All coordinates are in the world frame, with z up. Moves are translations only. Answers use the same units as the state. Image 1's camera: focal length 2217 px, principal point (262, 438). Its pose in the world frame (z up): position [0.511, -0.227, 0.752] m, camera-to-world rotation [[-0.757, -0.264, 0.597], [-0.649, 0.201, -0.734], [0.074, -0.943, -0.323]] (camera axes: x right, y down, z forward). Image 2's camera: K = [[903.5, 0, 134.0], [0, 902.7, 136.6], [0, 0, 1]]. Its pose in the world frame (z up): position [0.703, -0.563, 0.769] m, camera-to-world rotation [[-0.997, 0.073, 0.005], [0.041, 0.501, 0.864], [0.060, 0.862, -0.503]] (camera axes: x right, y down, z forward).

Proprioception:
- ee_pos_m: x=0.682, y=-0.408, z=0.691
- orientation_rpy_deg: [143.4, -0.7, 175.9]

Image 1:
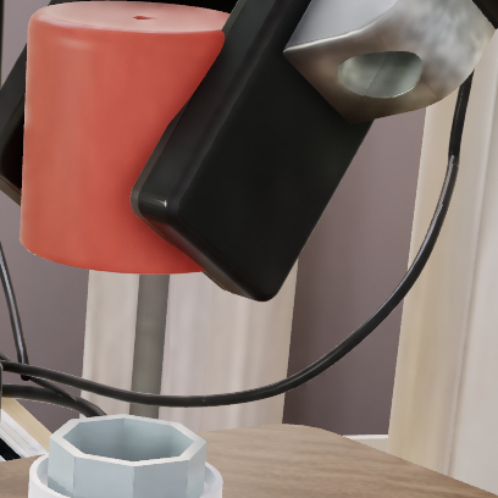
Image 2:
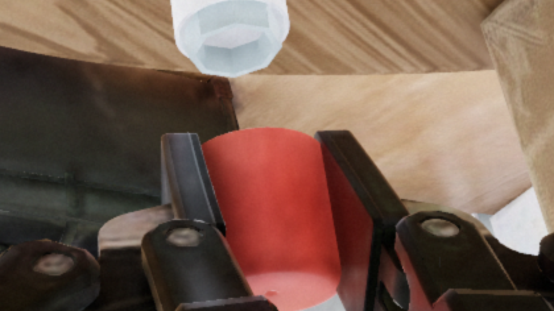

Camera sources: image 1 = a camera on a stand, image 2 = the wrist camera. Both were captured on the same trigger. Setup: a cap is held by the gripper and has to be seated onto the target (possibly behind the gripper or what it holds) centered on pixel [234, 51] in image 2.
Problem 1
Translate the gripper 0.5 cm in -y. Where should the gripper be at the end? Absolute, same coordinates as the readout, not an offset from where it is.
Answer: x=0.682, y=-0.413, z=0.691
